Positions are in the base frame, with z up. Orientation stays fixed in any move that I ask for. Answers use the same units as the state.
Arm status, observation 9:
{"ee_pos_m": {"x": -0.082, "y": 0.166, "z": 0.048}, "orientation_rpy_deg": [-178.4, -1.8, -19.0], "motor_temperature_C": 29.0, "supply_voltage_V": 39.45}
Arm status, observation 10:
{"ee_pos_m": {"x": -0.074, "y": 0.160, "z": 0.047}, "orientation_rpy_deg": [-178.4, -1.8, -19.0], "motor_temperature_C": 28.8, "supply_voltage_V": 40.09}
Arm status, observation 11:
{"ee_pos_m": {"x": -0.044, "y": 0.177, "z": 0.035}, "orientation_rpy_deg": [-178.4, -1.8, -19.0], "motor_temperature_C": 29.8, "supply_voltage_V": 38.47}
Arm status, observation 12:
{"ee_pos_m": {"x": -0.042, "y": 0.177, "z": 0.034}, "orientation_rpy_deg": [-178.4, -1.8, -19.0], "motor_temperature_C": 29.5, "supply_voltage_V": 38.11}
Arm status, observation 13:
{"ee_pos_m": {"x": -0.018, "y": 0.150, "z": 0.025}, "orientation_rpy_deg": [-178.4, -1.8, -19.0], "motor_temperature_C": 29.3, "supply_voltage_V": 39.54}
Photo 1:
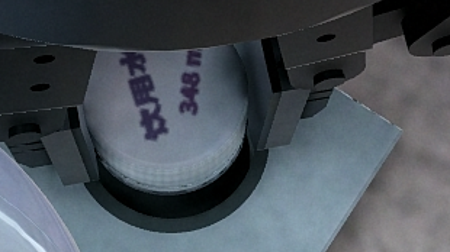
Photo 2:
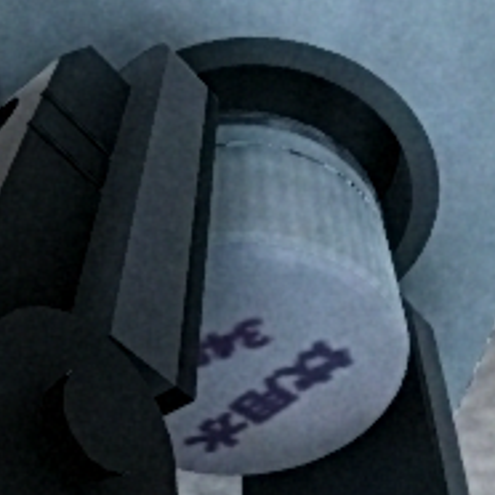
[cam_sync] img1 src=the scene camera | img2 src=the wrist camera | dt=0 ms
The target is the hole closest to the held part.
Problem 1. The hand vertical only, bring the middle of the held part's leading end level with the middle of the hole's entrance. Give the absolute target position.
{"x": -0.018, "y": 0.150, "z": 0.021}
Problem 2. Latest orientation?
[-178.4, -1.8, -19.0]
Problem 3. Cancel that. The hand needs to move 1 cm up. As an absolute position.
{"x": -0.018, "y": 0.150, "z": 0.035}
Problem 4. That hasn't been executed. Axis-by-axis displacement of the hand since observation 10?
{"x": 0.056, "y": -0.010, "z": -0.022}
